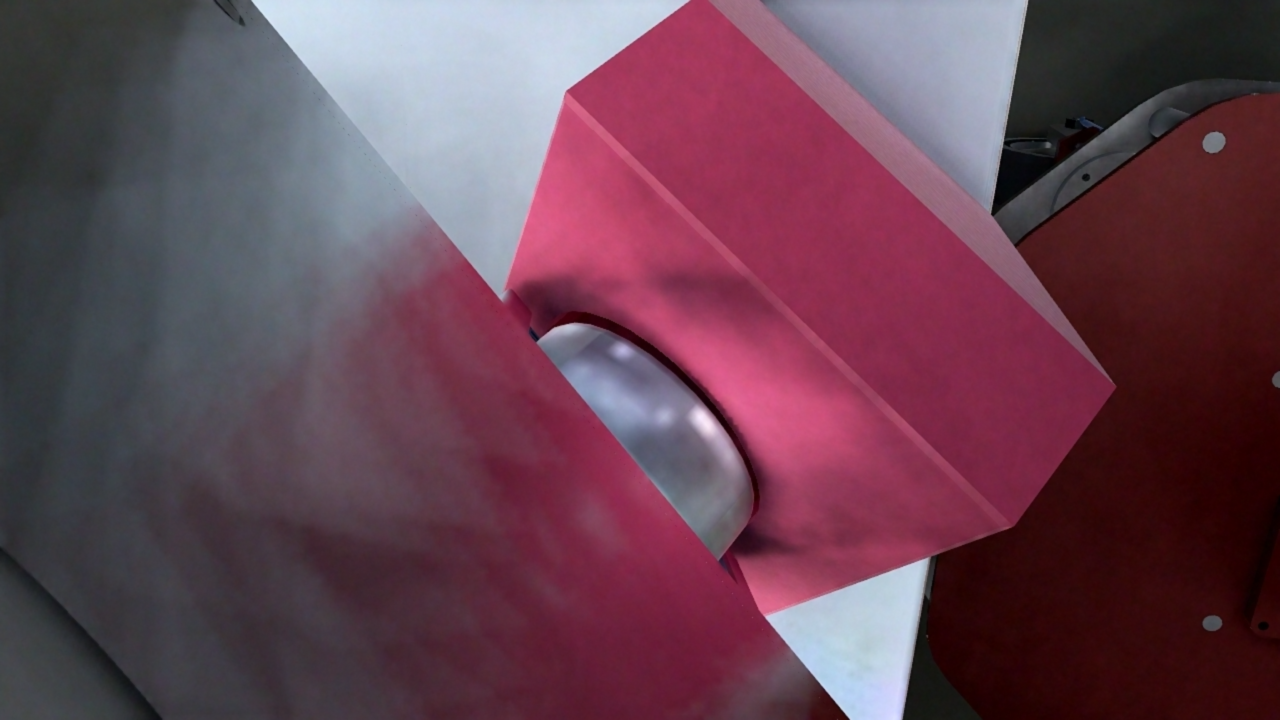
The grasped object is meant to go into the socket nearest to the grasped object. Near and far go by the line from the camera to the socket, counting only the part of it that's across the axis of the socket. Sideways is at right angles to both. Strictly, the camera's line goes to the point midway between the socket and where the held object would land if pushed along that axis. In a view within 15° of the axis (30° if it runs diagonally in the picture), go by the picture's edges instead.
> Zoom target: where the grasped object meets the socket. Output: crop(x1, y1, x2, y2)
crop(450, 280, 870, 700)
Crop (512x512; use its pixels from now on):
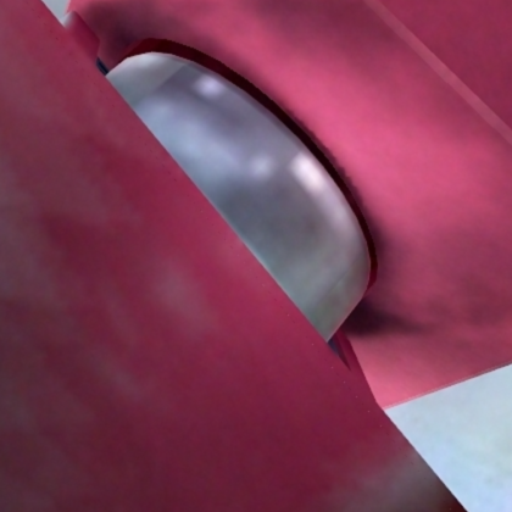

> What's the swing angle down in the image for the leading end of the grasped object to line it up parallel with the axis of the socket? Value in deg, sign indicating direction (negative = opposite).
1

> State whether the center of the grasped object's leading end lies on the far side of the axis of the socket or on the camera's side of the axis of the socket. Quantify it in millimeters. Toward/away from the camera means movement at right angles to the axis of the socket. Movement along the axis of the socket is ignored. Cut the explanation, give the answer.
3.0 mm to the camera's side

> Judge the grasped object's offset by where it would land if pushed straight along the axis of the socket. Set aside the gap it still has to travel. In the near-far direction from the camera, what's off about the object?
It's too near the camera.
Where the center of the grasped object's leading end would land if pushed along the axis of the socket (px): [248, 171]
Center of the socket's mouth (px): [240, 176]
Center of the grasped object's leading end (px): [242, 177]
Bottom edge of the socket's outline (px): [361, 300]
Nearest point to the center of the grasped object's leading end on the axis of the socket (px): [234, 181]
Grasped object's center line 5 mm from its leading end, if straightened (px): [218, 201]
